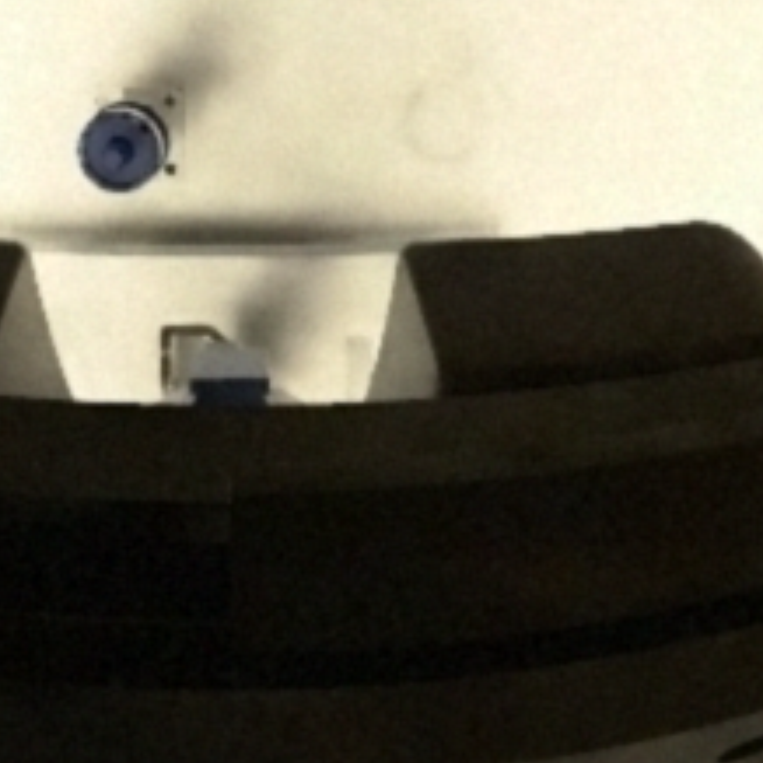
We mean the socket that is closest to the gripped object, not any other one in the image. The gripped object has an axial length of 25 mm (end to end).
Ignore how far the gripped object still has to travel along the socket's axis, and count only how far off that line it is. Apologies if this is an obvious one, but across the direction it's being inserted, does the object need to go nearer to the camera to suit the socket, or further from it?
further
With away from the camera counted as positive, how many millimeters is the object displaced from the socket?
-2 mm
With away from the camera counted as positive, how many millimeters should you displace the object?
2 mm
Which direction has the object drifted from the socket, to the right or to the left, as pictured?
It has drifted to the right.
